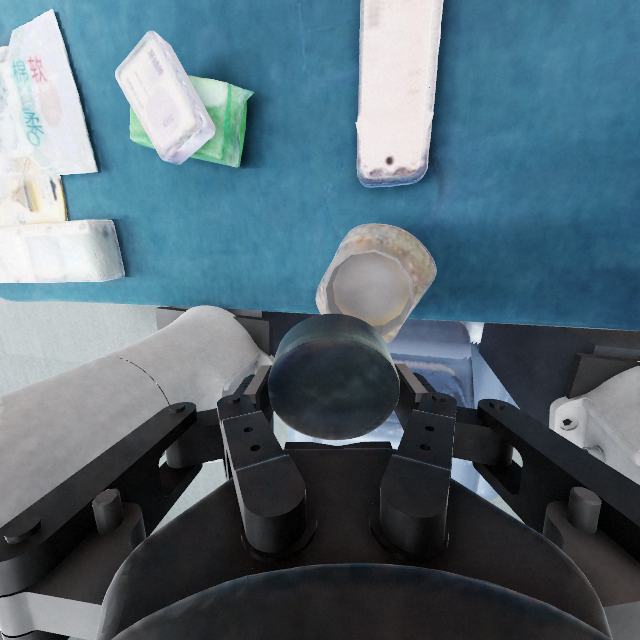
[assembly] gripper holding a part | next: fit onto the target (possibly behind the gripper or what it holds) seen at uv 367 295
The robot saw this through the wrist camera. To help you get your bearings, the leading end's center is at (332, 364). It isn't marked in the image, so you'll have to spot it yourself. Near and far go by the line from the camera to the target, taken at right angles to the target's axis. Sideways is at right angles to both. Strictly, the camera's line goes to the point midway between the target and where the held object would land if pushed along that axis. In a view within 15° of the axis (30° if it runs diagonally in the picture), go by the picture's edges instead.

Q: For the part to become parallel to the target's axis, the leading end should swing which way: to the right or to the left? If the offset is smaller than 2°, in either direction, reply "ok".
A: right
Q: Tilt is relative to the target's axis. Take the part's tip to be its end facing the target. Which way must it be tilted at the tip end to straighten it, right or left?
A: right
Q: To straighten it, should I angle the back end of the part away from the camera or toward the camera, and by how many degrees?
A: Toward the camera, 5 degrees
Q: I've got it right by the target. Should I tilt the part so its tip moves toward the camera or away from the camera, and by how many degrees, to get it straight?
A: Tip away from the camera, 5°
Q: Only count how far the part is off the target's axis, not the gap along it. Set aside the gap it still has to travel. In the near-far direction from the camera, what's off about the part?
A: It's too far from the camera.
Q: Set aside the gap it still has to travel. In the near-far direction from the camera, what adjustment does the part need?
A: Move it nearer the camera.
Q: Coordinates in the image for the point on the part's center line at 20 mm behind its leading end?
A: (333, 389)
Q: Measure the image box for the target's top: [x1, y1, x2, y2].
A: [324, 249, 413, 337]
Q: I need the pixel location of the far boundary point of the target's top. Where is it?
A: (347, 332)
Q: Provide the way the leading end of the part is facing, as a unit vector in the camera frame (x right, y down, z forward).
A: [0.02, -0.45, 0.89]
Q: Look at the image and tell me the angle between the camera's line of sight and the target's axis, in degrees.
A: 12°
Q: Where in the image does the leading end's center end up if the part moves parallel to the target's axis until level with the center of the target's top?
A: (344, 342)
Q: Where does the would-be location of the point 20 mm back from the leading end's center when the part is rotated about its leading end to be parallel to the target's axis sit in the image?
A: (323, 381)
